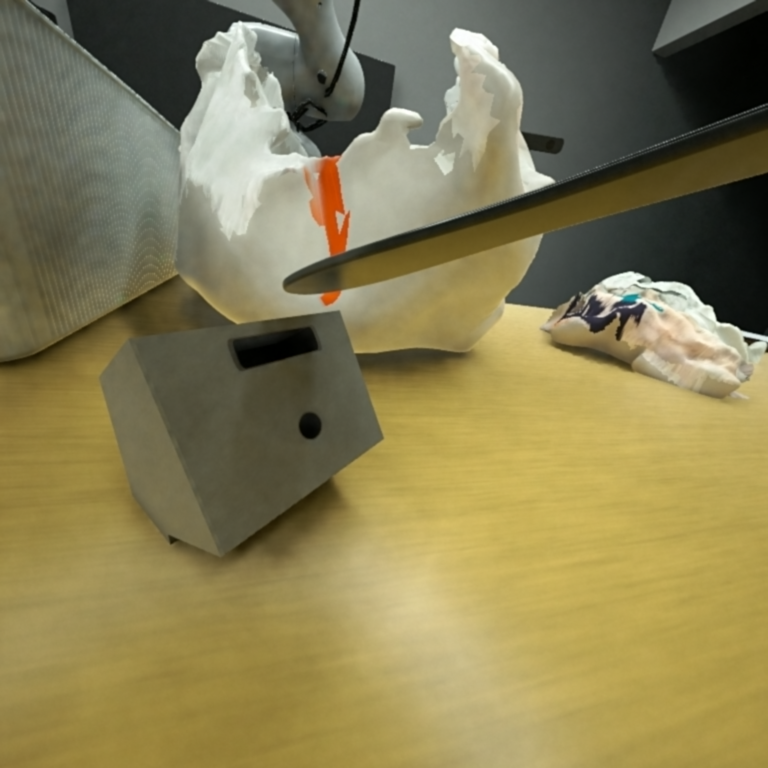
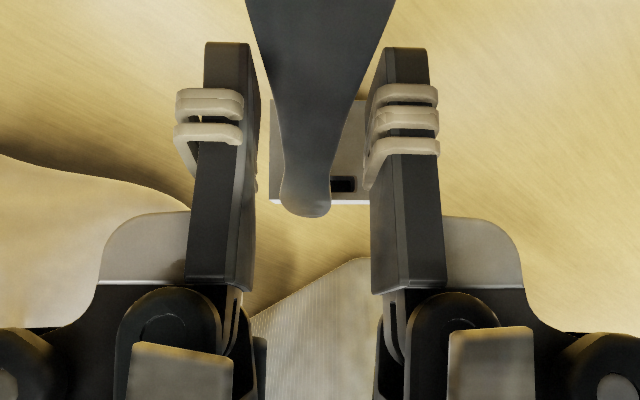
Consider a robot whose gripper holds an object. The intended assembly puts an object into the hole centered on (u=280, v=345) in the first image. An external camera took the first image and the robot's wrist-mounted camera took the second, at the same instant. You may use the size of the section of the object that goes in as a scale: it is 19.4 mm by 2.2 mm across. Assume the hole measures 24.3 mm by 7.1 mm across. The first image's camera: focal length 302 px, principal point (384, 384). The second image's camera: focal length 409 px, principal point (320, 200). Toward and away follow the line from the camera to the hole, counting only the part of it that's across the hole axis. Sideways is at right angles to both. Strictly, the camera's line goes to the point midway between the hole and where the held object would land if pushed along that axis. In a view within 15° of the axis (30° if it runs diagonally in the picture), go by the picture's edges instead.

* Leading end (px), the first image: (293, 290)
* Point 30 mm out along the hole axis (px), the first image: (361, 305)
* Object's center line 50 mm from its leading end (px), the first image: (461, 238)
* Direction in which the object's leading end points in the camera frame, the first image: [-0.78, 0.00, 0.62]
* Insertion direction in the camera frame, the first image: [-0.75, 0.19, 0.63]
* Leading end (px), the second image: (305, 215)
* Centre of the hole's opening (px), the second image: (327, 183)
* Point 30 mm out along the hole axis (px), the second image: (331, 176)
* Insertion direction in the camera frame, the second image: [-0.02, 0.06, 1.00]
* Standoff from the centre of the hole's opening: 0.5 mm
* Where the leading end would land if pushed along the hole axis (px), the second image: (305, 215)
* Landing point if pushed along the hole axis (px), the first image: (292, 291)
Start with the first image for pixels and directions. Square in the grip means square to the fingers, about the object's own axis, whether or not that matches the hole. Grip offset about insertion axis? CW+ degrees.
+8.6°
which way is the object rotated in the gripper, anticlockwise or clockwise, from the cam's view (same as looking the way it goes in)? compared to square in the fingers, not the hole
clockwise
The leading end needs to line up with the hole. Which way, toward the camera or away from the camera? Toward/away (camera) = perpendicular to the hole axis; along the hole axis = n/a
Toward
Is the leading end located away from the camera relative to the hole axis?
Yes
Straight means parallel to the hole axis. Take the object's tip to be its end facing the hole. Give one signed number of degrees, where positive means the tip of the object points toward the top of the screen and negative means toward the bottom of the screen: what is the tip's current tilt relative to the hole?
10.1
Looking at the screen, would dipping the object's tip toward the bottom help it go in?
Yes
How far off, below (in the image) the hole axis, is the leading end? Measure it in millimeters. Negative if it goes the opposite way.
-10.3
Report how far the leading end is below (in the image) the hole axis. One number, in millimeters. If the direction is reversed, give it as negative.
-10.3
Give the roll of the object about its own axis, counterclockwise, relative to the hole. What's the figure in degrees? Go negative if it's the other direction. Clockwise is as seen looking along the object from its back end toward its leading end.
-9.2
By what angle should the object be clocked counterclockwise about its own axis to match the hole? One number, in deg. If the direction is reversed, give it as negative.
9.2
